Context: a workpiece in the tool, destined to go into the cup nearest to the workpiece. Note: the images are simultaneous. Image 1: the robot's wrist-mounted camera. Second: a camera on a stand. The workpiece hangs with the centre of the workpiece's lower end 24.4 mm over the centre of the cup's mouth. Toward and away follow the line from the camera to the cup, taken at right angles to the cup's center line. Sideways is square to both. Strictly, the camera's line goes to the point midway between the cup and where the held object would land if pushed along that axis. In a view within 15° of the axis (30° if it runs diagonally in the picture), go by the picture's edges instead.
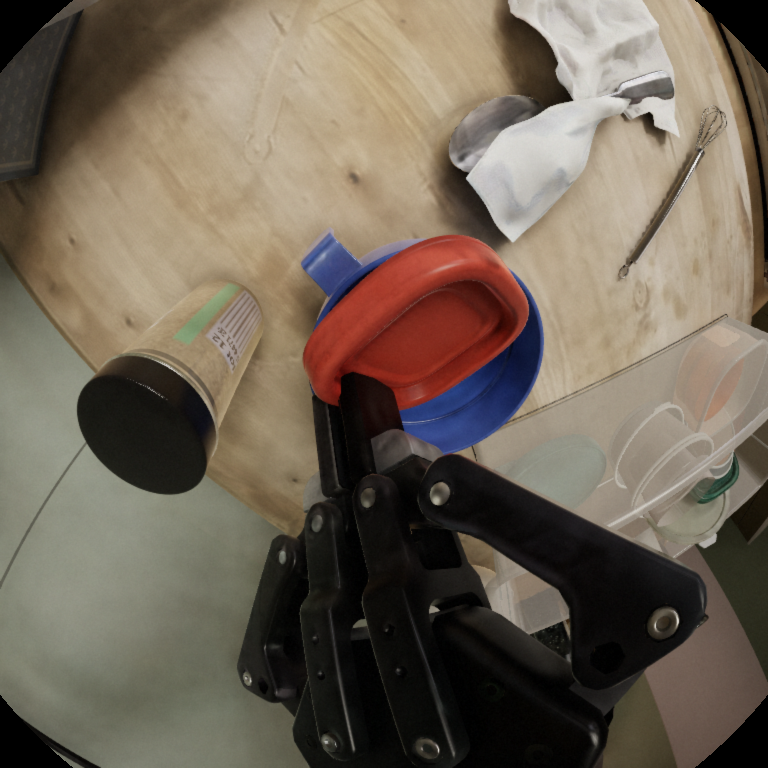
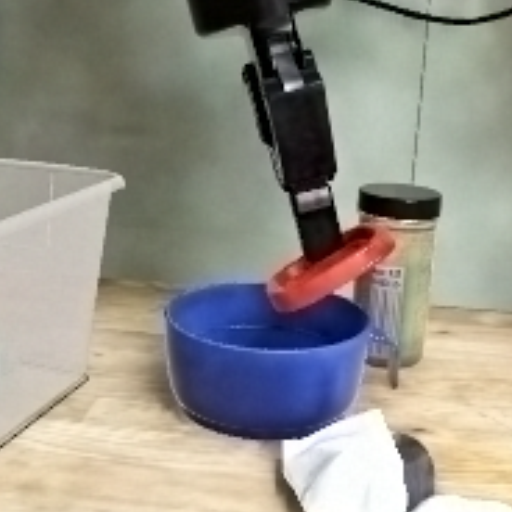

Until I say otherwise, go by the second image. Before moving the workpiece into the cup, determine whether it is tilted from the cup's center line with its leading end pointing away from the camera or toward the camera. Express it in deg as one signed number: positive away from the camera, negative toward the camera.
-3
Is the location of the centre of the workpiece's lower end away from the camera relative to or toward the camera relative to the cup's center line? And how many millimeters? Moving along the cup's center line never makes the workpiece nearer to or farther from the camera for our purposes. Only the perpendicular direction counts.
Toward, 6.2 mm
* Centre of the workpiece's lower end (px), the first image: (418, 334)
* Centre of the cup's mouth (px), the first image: (434, 370)
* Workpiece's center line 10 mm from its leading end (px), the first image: (431, 359)
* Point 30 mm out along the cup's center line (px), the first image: (452, 412)
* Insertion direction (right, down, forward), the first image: [-0.10, -0.54, 0.84]
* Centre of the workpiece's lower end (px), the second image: (330, 274)
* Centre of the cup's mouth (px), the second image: (268, 312)
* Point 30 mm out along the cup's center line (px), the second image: (270, 257)
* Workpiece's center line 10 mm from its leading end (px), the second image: (320, 257)
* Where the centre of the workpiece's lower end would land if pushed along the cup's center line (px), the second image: (327, 320)
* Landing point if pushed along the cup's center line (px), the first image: (406, 309)
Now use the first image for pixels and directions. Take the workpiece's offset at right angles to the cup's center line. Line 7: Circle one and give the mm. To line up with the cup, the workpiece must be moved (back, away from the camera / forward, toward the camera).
Back, away from the camera, 31.2 mm
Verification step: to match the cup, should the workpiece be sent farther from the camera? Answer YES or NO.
YES
